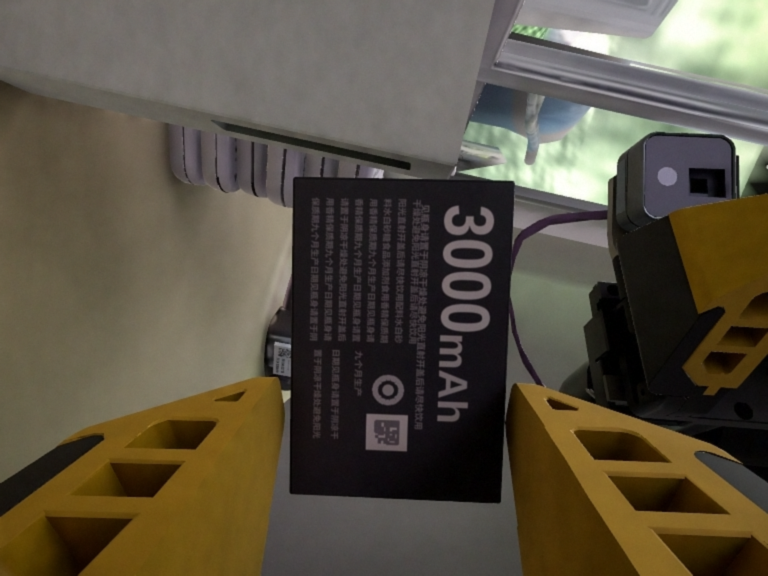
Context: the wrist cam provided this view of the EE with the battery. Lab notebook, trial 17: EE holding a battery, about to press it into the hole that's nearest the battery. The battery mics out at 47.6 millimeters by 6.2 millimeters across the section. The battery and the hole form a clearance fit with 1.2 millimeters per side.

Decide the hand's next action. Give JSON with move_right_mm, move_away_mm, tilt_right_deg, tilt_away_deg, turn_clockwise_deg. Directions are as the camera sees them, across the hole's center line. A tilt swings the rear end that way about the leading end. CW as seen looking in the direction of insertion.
{"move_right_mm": -22.1, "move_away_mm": 16.2, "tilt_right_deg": -11, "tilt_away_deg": 2, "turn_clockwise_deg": -1}
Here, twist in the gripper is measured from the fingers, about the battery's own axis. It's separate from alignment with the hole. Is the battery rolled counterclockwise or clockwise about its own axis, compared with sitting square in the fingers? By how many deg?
Counterclockwise, 0.2 degrees
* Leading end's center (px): x=403, y=180
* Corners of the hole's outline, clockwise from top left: x=208, y=119, x=410, y=162, x=410, y=170, x=224, y=130
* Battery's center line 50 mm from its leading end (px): x=396, y=403
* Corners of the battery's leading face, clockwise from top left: x=292, y=175, x=516, y=179, x=508, y=184, x=299, y=180
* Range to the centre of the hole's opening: 11.3 cm
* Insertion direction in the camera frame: [0.22, -0.97, -0.08]
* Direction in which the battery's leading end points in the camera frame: [0.03, -1.00, -0.06]
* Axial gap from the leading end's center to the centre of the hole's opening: 6 mm
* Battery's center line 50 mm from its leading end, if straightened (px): x=354, y=396
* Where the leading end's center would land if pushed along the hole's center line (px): x=408, y=153
